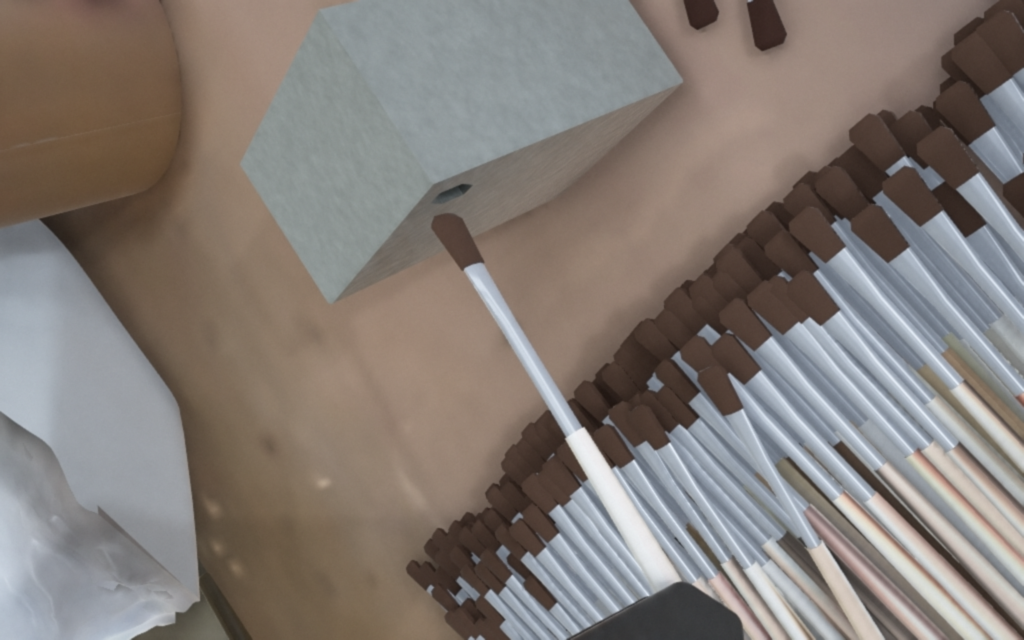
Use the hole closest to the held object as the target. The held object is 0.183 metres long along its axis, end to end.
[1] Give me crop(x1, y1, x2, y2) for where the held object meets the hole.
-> crop(330, 180, 560, 410)
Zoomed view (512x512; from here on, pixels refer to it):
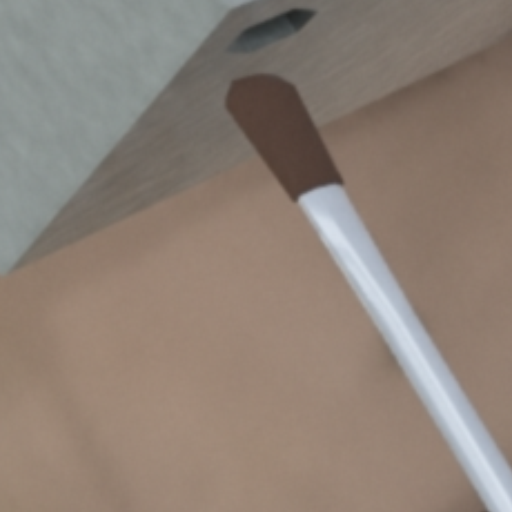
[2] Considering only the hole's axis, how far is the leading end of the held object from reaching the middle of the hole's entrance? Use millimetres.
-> 4.2 mm
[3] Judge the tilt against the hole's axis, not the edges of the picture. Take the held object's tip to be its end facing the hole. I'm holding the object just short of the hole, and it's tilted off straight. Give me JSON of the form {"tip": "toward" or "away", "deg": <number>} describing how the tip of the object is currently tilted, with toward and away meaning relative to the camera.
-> {"tip": "away", "deg": 7.1}
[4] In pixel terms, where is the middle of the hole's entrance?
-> [271, 31]
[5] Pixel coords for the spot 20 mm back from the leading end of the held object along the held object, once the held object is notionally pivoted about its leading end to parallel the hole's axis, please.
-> [399, 308]
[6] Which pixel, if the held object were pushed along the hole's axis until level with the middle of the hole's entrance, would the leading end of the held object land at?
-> [218, 31]
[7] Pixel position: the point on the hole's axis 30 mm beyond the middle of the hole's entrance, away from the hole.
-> [484, 354]
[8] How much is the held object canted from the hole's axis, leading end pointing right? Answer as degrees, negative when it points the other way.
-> 1.6
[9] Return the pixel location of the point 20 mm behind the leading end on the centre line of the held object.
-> [389, 308]
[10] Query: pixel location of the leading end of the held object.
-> [250, 79]
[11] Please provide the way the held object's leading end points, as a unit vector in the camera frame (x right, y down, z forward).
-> [-0.51, -0.84, 0.20]
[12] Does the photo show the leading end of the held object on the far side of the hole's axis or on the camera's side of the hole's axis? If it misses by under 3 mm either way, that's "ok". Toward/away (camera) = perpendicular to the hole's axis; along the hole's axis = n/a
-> camera's side
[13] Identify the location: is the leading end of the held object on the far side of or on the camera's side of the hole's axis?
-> camera's side
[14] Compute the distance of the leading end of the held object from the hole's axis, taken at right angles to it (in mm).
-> 10.0
